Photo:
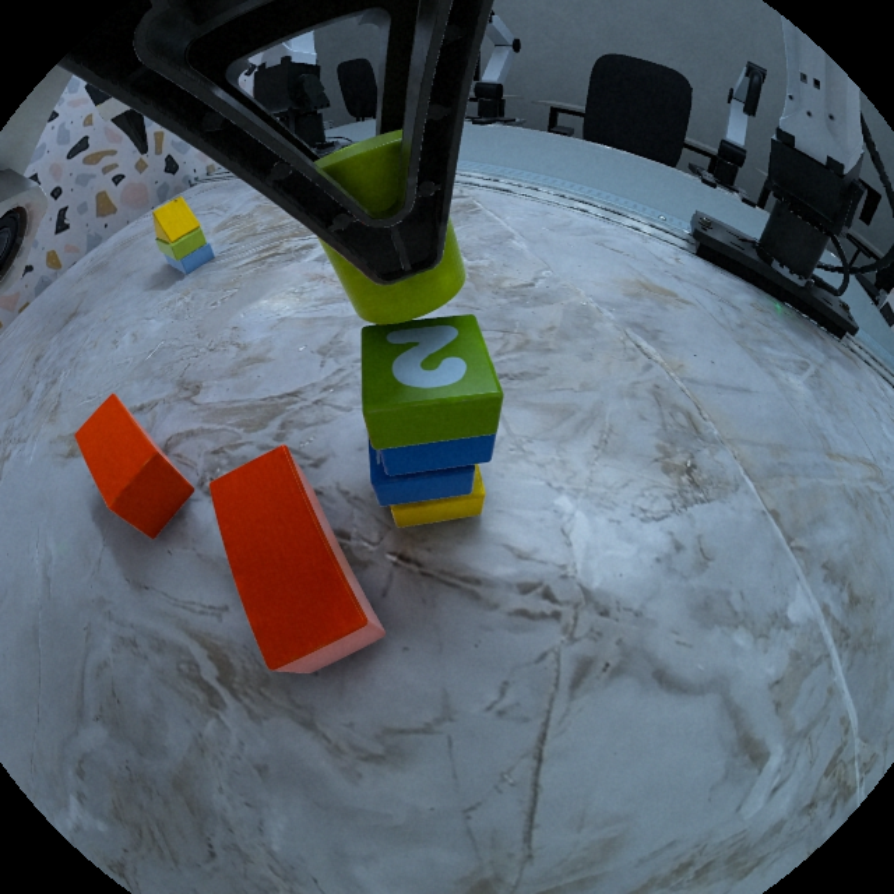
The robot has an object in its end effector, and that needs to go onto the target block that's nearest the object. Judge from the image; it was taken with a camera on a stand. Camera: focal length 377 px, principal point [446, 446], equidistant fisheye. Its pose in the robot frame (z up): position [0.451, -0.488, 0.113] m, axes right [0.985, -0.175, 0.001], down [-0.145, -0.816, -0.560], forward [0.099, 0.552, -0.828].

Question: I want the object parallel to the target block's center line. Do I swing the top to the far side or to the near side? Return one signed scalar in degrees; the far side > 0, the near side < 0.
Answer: -2
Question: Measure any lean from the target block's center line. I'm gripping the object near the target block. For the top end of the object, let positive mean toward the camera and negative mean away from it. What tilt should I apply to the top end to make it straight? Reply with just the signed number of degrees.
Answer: 2
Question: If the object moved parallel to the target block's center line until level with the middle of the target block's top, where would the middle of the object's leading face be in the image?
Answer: [411, 308]
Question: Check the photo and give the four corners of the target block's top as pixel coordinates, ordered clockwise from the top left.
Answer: [359, 325], [475, 311], [507, 393], [362, 413]
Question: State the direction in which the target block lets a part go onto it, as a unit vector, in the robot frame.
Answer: [0.00, 0.00, -1.00]
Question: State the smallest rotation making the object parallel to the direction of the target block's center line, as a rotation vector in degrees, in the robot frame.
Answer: [4, 14, 0]
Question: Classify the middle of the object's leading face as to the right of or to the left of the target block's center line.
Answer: Left
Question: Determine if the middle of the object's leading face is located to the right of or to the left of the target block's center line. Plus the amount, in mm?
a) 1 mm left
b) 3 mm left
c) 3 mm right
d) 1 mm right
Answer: b
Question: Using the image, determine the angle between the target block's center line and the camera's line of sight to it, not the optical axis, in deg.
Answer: 48
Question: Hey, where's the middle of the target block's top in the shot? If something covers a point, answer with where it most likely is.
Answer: [425, 354]
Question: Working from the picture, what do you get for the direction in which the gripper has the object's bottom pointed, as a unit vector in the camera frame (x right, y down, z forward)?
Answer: [0.25, 0.56, 0.79]
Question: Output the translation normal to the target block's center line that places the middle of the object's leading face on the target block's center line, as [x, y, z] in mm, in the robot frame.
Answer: [1.1, -18.5, 0.0]
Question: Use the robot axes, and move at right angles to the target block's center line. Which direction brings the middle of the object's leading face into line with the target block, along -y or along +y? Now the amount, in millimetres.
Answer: 19 mm -y
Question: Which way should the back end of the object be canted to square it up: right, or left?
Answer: It should be canted right.
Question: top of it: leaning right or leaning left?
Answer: left
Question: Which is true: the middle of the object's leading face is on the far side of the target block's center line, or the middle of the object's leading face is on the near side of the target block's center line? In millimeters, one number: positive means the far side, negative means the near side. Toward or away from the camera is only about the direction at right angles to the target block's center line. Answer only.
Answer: 18
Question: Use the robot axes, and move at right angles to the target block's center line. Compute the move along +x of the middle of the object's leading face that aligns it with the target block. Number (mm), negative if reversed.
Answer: 1
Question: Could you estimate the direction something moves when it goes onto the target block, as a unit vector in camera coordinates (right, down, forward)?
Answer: [0.00, 0.56, 0.83]
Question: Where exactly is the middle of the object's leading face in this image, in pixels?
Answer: [410, 290]
